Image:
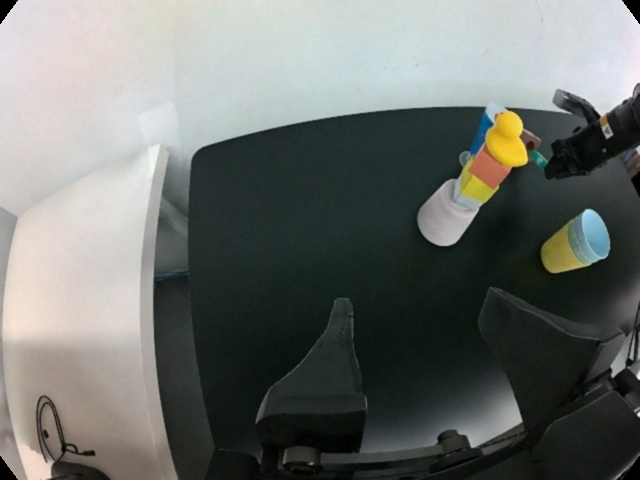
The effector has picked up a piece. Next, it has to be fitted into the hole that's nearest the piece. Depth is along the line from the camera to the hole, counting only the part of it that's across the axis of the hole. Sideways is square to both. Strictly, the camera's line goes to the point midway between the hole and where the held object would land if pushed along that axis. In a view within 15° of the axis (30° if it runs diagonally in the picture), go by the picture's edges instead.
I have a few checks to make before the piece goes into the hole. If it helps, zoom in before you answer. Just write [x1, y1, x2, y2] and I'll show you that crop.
[480, 90, 580, 190]
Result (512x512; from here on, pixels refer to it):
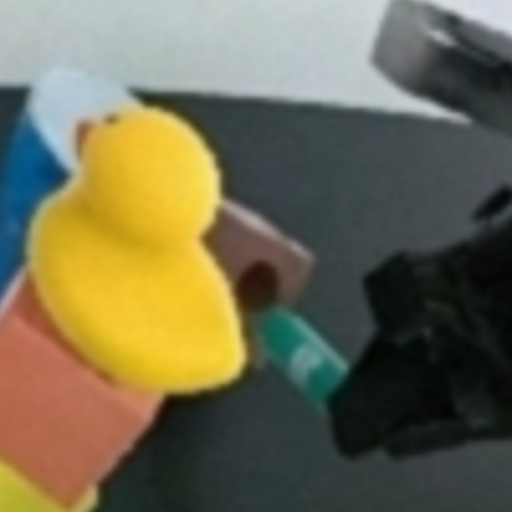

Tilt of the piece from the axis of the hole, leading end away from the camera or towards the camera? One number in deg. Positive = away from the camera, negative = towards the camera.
-3

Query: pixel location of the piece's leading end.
(270, 324)

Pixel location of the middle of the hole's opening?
(258, 287)

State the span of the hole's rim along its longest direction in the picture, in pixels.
54 px

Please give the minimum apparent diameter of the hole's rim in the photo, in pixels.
41 px

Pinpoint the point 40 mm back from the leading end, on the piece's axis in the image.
(329, 383)

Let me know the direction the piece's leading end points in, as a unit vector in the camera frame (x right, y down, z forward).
[0.02, -0.72, 0.69]

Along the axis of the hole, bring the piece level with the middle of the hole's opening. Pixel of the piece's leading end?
(263, 318)
